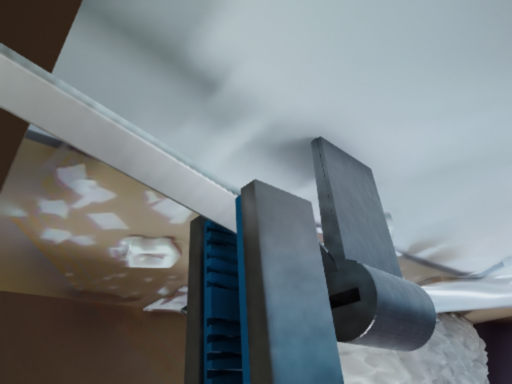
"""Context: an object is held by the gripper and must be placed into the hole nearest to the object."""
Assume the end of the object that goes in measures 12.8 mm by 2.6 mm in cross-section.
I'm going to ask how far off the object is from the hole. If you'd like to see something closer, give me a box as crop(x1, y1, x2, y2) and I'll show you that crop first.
crop(280, 190, 400, 310)
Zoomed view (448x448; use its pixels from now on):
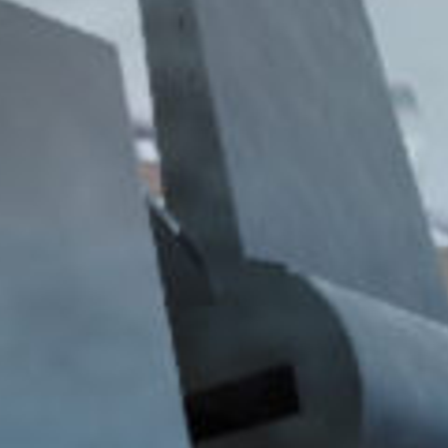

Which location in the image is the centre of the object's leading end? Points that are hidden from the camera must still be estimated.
(218, 306)

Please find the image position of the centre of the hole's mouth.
(230, 407)

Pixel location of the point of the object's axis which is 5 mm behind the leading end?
(183, 286)

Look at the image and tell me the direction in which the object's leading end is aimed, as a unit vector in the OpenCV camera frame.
[0.75, 0.47, 0.47]

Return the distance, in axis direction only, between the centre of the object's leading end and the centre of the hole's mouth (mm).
6.4 mm

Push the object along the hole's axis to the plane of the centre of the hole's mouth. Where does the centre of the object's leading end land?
(259, 319)

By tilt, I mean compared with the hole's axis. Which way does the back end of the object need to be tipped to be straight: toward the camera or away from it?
The back end needs to be tipped toward the camera.

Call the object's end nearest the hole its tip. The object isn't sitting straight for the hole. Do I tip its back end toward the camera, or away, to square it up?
Toward

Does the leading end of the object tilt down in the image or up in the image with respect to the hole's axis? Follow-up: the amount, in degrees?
Down, 8.8°

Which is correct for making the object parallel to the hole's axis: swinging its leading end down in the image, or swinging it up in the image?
Up

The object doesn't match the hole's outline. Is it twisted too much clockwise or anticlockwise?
anticlockwise

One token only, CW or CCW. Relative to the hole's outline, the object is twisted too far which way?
CCW
